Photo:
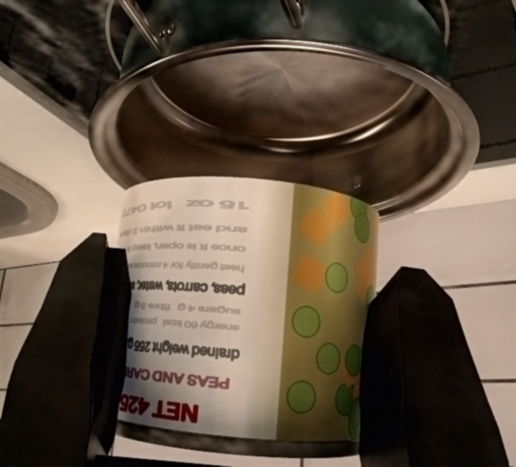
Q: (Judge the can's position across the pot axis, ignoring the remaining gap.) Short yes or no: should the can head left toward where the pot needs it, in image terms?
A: No

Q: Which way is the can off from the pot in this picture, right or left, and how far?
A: Left, 6.8 mm

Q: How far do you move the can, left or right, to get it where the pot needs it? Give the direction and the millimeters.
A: 6.8 mm right

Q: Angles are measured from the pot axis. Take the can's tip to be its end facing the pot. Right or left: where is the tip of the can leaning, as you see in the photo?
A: right

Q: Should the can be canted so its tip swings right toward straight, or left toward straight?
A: Left

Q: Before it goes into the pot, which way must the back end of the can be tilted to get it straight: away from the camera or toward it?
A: The back end must be tilted 11.4° toward the camera.

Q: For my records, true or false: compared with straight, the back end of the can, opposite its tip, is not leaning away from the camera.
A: False
